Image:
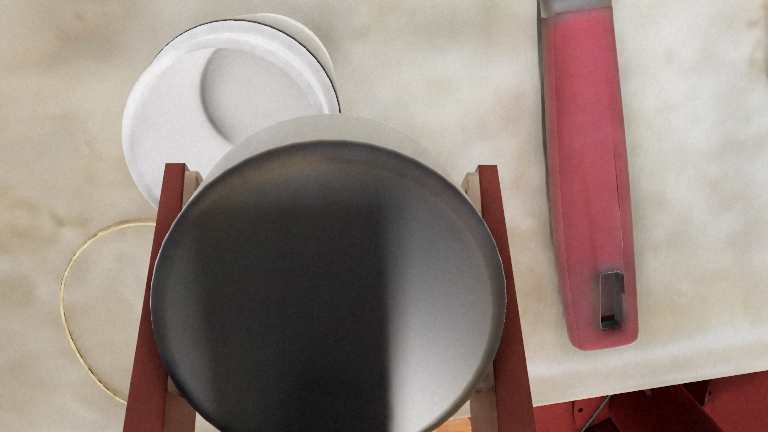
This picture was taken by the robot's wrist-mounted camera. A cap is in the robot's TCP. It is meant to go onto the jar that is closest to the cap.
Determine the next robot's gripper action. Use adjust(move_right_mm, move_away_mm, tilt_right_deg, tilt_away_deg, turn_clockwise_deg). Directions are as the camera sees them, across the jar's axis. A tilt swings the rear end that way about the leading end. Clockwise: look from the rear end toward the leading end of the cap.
adjust(-24.5, -7.1, 0, 0, 0)
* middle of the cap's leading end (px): (332, 257)
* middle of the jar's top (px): (226, 144)
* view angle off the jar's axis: 15 deg
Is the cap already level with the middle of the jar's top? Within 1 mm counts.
no
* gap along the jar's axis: 26.8 mm
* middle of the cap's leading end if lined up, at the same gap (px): (200, 178)
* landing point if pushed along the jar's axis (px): (332, 209)
